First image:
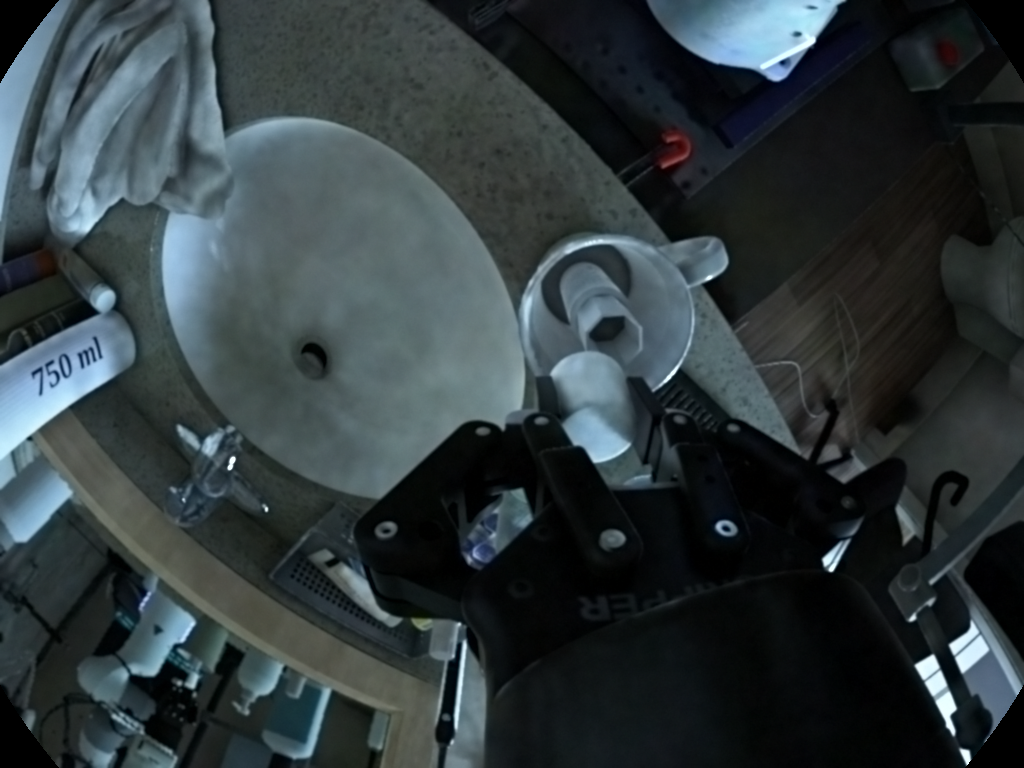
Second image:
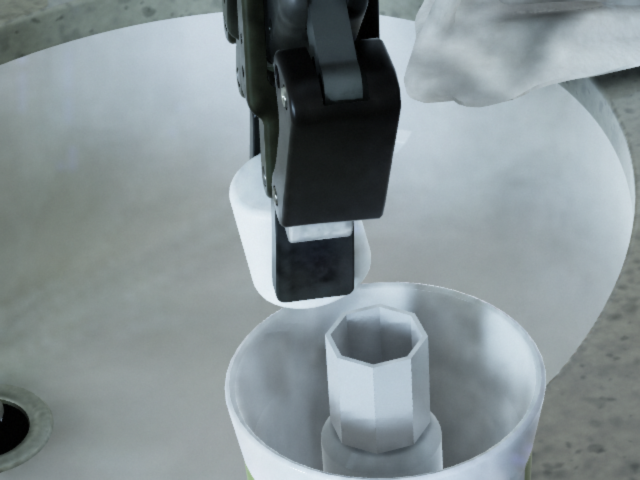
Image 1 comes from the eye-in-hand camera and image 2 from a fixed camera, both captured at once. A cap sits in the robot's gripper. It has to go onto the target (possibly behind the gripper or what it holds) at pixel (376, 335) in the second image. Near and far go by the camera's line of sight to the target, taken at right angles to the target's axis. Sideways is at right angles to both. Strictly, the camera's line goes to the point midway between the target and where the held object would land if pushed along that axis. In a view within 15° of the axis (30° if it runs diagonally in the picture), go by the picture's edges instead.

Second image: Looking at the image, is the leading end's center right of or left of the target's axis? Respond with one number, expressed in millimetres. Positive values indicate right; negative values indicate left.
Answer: -17
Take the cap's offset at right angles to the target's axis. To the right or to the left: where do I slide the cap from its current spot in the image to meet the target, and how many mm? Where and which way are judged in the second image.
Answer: To the right, 17 mm
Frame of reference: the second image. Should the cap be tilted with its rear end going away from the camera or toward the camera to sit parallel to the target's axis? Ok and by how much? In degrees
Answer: 2° away
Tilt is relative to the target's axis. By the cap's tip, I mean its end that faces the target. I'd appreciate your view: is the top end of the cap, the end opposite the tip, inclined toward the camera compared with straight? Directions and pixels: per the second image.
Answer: Yes
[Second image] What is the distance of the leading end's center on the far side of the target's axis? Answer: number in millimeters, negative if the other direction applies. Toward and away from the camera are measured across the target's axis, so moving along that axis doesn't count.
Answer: +12
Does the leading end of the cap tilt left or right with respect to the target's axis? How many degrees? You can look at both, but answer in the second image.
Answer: 9° right
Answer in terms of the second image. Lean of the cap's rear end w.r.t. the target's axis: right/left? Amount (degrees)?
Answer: 9° left
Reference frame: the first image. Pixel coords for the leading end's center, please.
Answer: x=585, y=382
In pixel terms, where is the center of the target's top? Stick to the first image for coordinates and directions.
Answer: x=614, y=340
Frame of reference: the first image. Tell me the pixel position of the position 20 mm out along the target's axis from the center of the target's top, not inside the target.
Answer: x=623, y=357
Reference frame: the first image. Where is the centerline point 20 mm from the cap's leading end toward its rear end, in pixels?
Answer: x=591, y=411
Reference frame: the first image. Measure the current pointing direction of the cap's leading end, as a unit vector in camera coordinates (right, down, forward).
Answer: [0.02, -0.58, 0.81]
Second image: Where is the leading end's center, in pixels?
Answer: x=313, y=271
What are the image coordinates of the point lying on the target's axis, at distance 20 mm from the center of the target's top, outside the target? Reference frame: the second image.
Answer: x=374, y=278
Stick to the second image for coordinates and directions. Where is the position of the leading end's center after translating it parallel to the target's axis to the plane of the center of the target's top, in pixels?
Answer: x=315, y=312
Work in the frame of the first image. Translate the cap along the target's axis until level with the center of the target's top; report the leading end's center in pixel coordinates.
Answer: x=581, y=369
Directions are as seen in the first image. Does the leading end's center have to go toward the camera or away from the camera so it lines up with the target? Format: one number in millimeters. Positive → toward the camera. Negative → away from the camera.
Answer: +7
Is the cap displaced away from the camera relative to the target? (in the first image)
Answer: Yes
